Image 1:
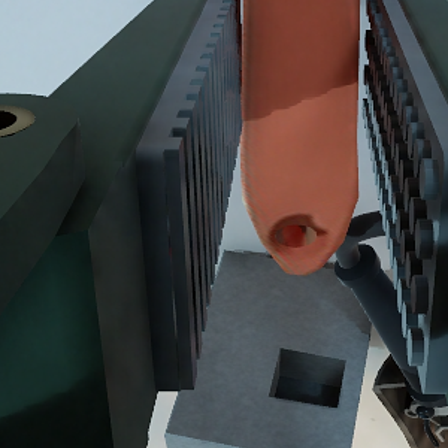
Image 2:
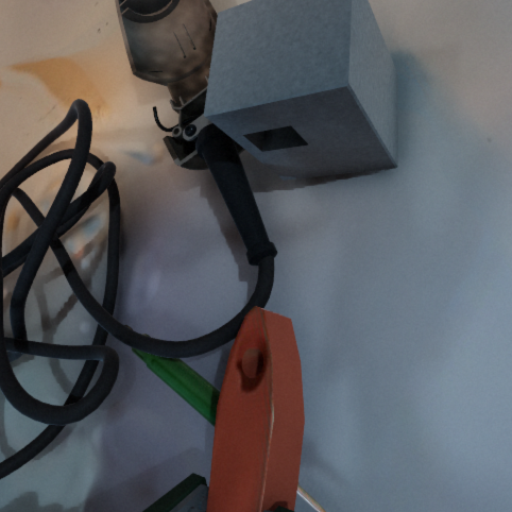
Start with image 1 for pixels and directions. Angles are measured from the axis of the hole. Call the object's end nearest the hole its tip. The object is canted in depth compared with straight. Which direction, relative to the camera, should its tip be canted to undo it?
Toward the camera
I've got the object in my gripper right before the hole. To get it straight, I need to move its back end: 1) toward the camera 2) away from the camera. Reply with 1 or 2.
2
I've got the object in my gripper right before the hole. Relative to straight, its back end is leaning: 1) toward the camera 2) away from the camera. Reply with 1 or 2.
1
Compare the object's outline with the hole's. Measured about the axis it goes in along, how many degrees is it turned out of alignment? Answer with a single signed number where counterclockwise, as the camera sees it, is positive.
+12 degrees
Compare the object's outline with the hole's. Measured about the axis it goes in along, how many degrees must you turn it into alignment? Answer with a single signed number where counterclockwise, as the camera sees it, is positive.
-12 degrees
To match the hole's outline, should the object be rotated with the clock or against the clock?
with
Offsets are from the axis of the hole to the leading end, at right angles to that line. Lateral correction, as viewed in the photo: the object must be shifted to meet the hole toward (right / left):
Right
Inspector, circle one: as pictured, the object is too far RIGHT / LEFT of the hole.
Left
